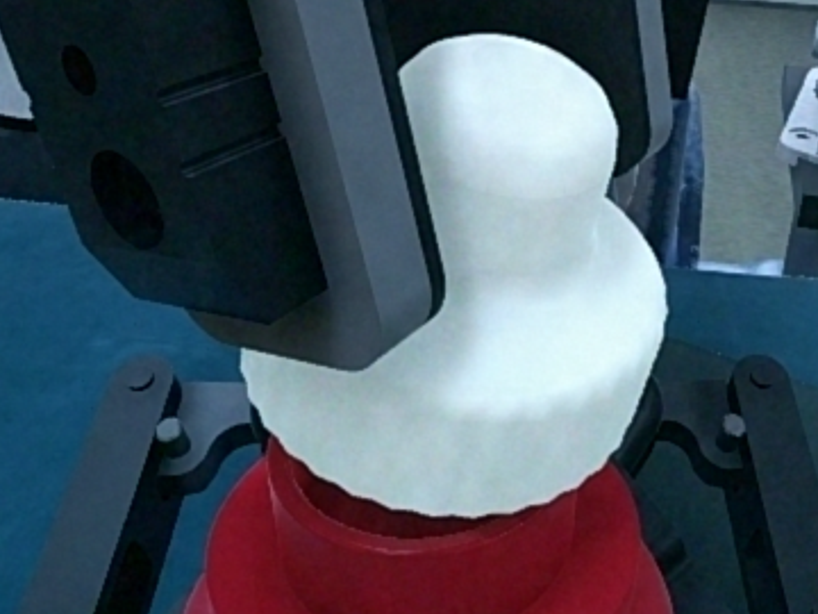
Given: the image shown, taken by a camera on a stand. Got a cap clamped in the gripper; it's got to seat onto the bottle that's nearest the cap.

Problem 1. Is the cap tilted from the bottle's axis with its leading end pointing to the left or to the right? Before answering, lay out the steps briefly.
Leading end at (447, 348)
30 mm back along its center line: (512, 86)
If it were straight, that would be at (442, 58)
The difference has a component of 67.0 px to the right
At about 12.24 px/mm, that's 67.0 / 12.24 = 5.5 mm
Its upper end leans asin(5.5 / 30) = 11° that way, so its leading end points to the left
Answer: left
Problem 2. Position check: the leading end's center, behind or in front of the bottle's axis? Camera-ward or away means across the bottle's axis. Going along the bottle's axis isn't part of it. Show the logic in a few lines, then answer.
Leading end at (447, 348), bottle at (428, 429)
Gap along the axis ≈ 6.2 mm
Pushed straight on, it lands at (448, 397)
Its miss has a component of 30.3 px away from the viewer
Scale that way ≈ 6.73 px/mm
Offset = 30.3 / 6.73 = 4.5 mm
Answer: behind
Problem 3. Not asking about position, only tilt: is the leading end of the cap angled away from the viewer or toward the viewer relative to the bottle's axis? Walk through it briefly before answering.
If it were straight, the cap would be seen about 53° from end-on
It's seen about 45° from end-on
Its upper end leans 53 - 45 = 8° toward the viewer, so its leading end points away from the viewer
Answer: away
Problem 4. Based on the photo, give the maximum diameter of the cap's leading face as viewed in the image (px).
398
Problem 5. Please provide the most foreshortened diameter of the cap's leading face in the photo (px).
288
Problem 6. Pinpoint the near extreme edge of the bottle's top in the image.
(429, 555)
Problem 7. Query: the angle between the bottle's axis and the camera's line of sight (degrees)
48
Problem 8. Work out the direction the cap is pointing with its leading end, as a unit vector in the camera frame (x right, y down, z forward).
[-0.26, 0.79, 0.55]
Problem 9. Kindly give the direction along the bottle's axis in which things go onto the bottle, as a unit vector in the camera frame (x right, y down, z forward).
[-0.05, 0.88, 0.47]
